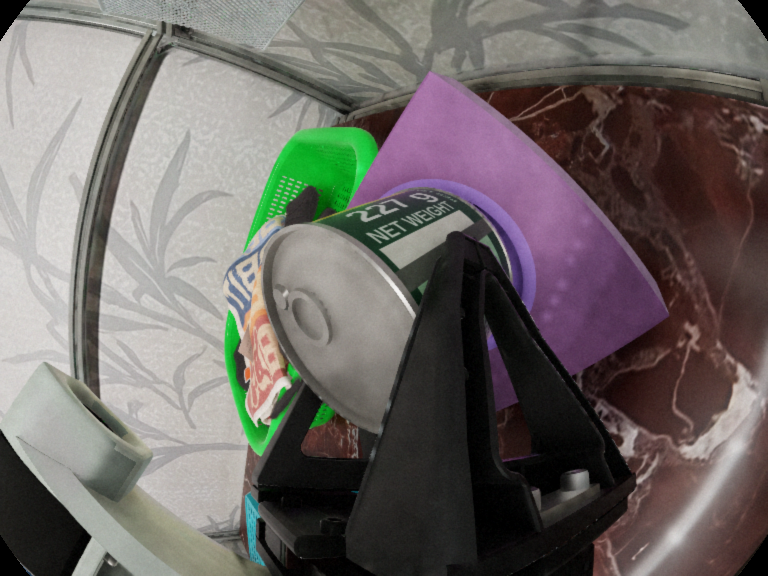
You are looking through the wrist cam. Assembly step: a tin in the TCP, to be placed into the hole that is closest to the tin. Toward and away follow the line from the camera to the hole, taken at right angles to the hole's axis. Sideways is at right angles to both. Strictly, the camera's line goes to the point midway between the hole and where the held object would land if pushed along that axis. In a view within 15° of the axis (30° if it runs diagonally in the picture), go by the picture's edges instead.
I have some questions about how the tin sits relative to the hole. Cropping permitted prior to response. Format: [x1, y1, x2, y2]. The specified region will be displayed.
[230, 90, 600, 460]
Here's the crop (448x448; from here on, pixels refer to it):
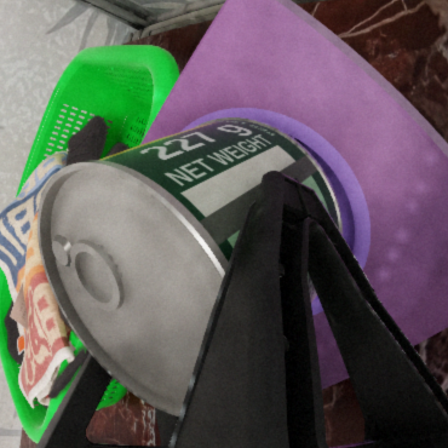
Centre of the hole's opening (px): [252, 225]
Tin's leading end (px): [243, 220]
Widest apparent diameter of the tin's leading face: 206 px
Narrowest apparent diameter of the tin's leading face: 163 px
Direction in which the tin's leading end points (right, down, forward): [0.61, -0.40, 0.68]
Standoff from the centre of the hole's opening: 8.7 mm
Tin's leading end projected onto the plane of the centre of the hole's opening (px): [252, 211]

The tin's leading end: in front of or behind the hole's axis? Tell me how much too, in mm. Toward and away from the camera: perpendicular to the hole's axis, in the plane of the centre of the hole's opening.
In front, 5.2 mm

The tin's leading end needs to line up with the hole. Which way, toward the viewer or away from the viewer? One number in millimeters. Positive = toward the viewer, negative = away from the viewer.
-5.2

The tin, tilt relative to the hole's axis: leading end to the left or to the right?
Right

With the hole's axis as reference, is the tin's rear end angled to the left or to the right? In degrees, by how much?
Left, 7°
